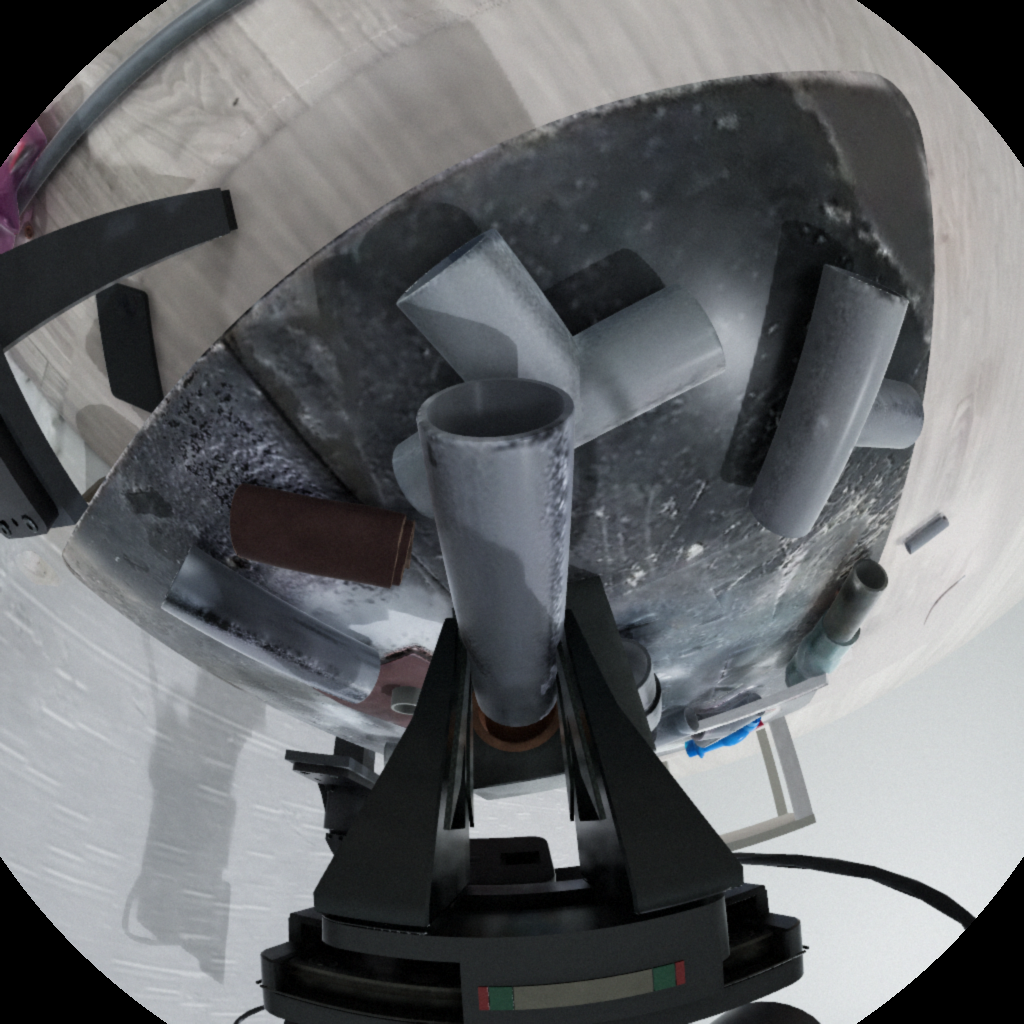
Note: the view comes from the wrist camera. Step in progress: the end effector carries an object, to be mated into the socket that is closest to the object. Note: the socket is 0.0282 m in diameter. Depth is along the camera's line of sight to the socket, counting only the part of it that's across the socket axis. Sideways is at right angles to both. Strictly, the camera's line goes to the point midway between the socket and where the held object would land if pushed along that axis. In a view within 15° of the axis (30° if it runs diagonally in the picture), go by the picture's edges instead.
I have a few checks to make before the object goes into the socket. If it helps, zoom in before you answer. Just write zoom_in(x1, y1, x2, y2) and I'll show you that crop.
zoom_in(350, 440, 680, 770)
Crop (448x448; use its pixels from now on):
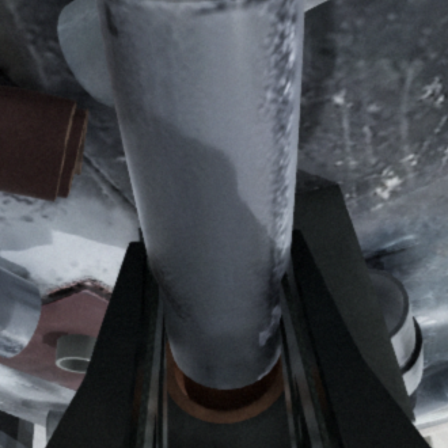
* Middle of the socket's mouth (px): (226, 360)
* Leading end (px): (226, 339)
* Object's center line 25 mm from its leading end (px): (222, 284)
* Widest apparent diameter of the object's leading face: 112 px
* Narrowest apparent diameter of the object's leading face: 96 px
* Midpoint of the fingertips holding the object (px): (220, 259)
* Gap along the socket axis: 15.4 mm
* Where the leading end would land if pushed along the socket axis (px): (236, 360)
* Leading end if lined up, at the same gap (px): (215, 339)

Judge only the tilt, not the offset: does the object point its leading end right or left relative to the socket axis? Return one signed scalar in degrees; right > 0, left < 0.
-9

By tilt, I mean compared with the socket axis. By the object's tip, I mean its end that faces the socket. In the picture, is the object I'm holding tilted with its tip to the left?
Yes

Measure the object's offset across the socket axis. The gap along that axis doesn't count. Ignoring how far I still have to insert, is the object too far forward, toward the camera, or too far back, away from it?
It's too far forward.

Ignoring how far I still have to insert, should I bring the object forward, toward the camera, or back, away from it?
I should bring it back.

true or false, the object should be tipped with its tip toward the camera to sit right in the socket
false

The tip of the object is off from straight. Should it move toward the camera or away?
away
